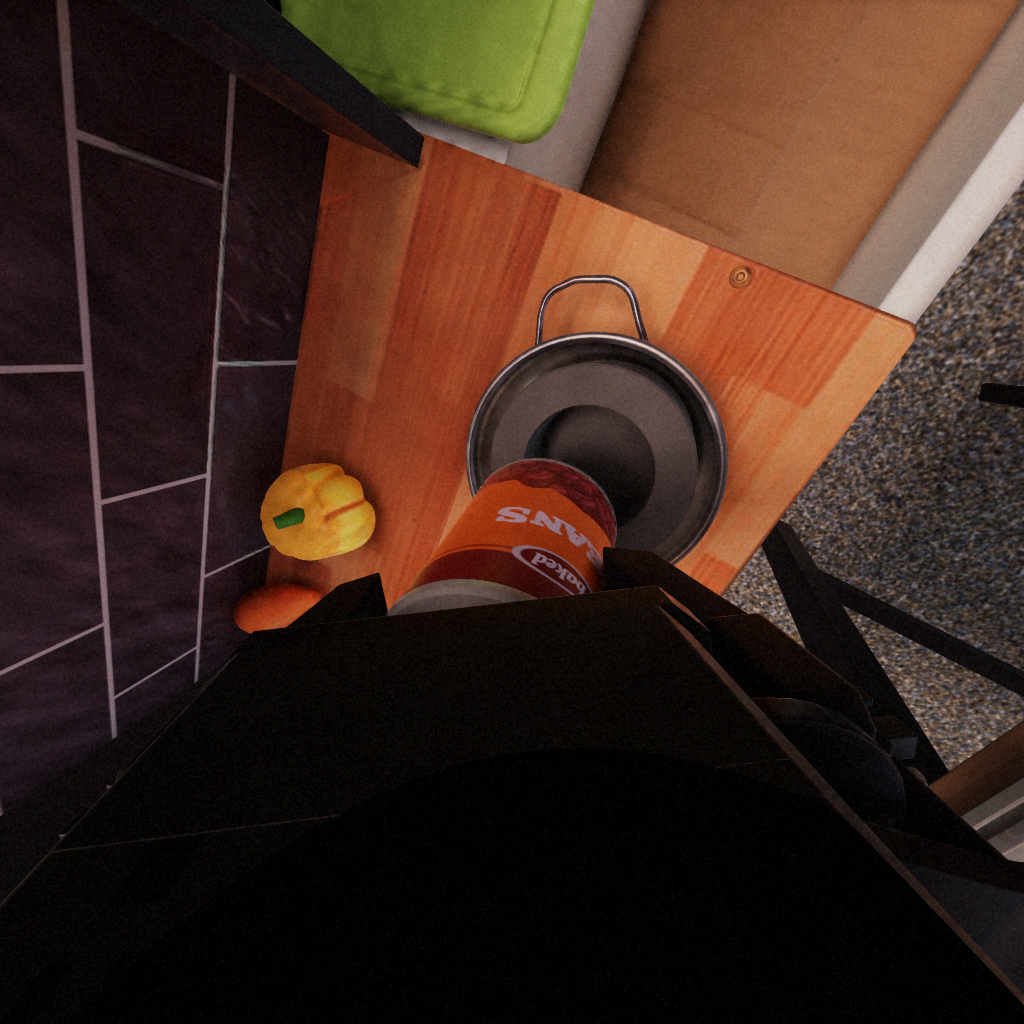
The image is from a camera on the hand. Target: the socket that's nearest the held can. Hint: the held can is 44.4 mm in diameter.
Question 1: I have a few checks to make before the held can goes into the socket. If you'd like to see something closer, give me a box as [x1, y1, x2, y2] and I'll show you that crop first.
[380, 300, 730, 650]
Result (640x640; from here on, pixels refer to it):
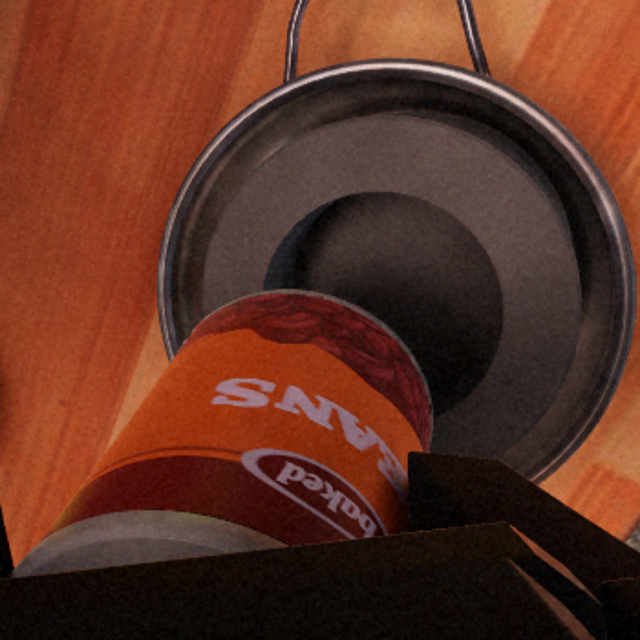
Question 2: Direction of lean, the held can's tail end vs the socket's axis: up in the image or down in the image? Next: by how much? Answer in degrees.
7 deg down
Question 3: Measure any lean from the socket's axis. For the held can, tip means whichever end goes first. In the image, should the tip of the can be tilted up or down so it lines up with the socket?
down
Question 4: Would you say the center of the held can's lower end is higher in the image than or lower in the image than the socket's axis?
lower
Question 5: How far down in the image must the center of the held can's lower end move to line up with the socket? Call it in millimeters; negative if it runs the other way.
-11
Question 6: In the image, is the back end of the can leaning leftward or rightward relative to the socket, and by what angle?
Rightward, 6°
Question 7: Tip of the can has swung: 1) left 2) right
1
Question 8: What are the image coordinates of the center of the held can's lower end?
(296, 413)
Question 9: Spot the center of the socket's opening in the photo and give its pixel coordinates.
(376, 315)
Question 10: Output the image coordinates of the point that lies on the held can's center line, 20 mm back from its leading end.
(272, 479)
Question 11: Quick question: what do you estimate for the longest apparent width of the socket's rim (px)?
244
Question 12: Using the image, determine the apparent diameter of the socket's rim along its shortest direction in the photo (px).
234
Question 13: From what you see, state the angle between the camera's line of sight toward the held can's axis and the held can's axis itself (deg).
31
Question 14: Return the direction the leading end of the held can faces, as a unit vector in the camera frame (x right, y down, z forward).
[0.24, -0.45, 0.86]
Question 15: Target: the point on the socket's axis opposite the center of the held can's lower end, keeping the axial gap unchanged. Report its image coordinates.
(346, 353)
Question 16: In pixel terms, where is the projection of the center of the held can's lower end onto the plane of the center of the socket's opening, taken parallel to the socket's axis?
(332, 368)
